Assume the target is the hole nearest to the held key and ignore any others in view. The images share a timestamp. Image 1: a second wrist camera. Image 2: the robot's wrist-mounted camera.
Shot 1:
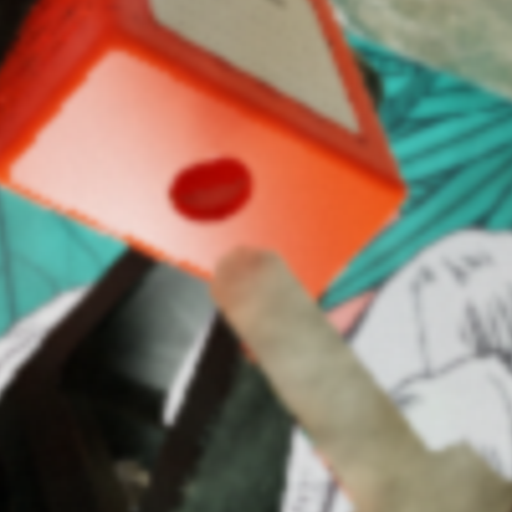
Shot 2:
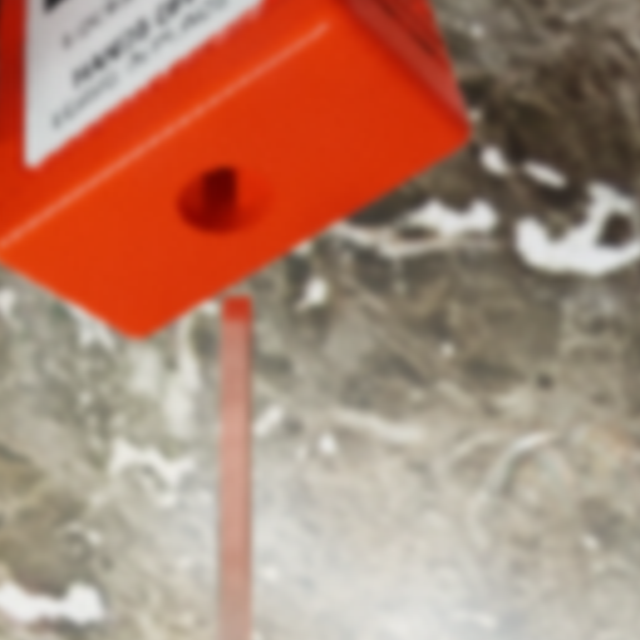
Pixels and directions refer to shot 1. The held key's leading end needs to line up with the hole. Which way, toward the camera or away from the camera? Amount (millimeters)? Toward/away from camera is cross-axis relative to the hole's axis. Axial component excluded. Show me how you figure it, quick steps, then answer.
Shot 1: leading end at (230, 258), hole at (211, 189)
Shot 2: leading end at (237, 301), hole at (226, 201)
Let g be the gap along the axis, d the offset away from shot 1's camera, and s the offset to the right in shot 1
s ≈ 0.4 mm
In shot 1 it looks 6.6 mm out along the axis: 0.63 g + 0.78 d = 6.6
In shot 2 it looks 7.9 mm out along the axis: 0.75 g - 0.09 d + 0.66 s = 7.9
Solving: g = 10.2 mm, d = 0.2 mm
Answer: toward, 0.2 mm
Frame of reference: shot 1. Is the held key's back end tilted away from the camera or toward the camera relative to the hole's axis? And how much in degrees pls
away, 6°
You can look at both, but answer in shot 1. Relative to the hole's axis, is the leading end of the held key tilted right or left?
left
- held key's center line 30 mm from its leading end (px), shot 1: (404, 496)
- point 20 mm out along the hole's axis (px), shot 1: (242, 332)
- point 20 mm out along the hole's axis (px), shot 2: (254, 401)
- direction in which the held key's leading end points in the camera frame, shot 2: [0.01, -0.92, 0.38]
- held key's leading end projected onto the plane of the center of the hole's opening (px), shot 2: (224, 204)
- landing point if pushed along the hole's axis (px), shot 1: (215, 189)
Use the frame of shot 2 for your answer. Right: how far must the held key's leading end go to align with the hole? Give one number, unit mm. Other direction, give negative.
0.2
